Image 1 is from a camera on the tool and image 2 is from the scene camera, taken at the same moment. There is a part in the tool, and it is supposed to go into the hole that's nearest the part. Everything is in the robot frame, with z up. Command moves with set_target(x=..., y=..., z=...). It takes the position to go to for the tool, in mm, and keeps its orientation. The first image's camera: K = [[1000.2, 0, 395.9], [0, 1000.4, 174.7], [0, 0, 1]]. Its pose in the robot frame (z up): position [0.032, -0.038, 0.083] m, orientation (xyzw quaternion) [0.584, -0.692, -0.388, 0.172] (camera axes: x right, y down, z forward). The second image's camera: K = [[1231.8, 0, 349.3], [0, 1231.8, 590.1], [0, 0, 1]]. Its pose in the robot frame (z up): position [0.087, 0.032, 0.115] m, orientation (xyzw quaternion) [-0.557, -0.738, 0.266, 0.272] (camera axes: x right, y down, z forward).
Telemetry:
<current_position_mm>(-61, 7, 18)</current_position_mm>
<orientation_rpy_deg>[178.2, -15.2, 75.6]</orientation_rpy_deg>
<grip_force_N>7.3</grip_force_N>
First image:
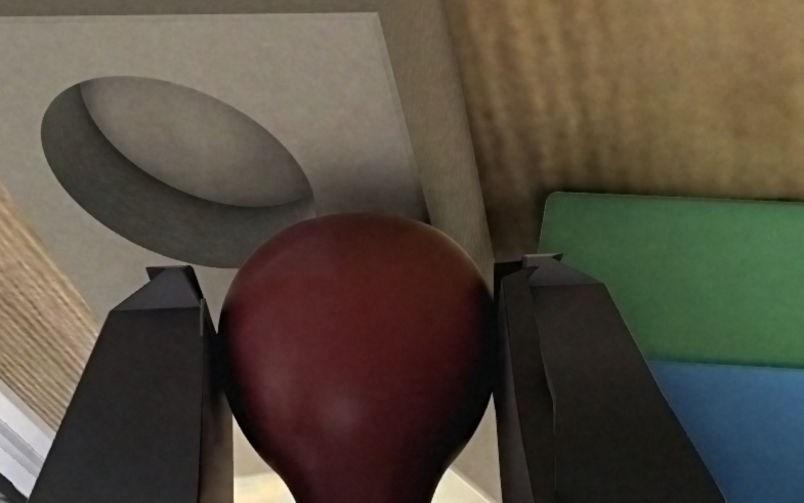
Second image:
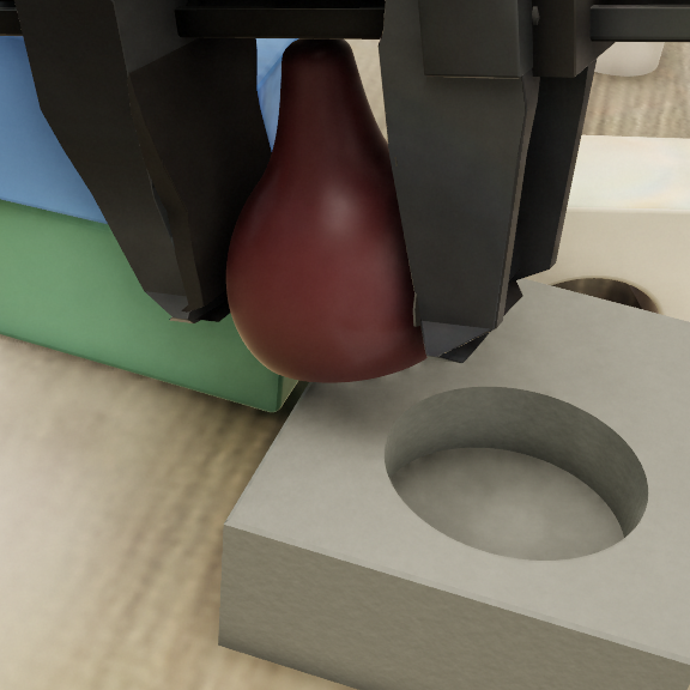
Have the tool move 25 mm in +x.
set_target(x=-36, y=7, z=18)
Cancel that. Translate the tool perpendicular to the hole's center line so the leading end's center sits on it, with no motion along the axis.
set_target(x=-55, y=34, z=18)
